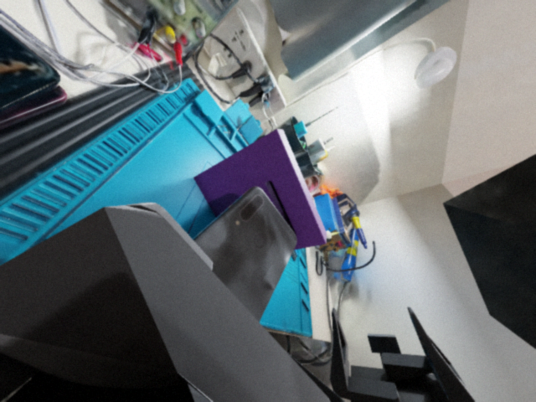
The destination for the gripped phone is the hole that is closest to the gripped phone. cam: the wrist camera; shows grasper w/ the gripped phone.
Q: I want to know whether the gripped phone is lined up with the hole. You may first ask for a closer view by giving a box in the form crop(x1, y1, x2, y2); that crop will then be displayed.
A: crop(180, 140, 340, 300)
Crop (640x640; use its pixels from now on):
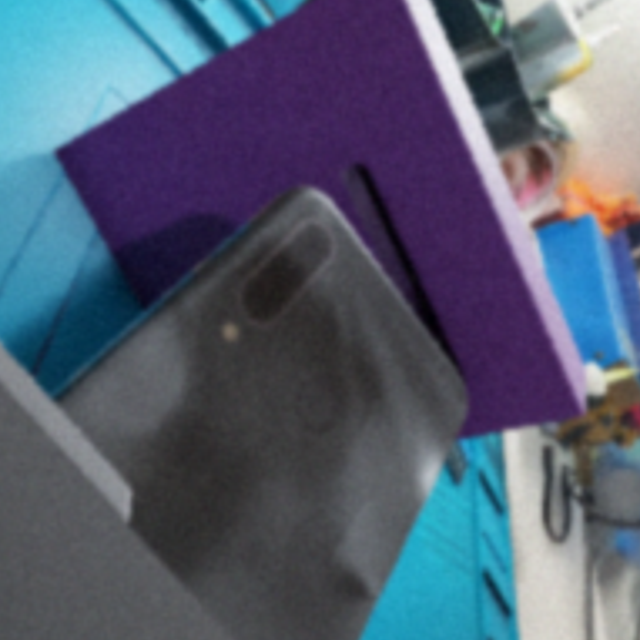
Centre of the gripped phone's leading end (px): (389, 292)
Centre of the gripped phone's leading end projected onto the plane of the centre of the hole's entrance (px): (412, 258)
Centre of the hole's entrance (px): (405, 282)

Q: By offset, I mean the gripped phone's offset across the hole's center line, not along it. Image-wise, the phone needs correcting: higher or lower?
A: Lower
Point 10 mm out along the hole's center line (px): (396, 296)

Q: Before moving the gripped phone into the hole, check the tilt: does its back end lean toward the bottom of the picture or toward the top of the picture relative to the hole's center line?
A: Down

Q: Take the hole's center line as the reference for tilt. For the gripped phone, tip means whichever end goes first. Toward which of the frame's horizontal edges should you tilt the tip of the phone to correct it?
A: Toward the bottom edge
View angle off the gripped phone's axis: 47°
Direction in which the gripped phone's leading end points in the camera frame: [0.47, -0.54, 0.70]

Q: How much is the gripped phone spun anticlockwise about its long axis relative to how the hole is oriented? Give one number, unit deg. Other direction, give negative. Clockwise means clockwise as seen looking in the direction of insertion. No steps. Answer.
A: 8

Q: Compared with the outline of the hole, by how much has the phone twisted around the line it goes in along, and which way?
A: Anticlockwise, 8°.
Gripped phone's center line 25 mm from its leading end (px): (343, 355)
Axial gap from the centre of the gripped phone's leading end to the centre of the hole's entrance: 23.6 mm
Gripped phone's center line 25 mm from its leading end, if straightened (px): (358, 338)

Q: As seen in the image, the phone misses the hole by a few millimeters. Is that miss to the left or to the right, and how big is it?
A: To the right, 1.8 mm

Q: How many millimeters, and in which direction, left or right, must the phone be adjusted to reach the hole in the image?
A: 1.8 mm, left
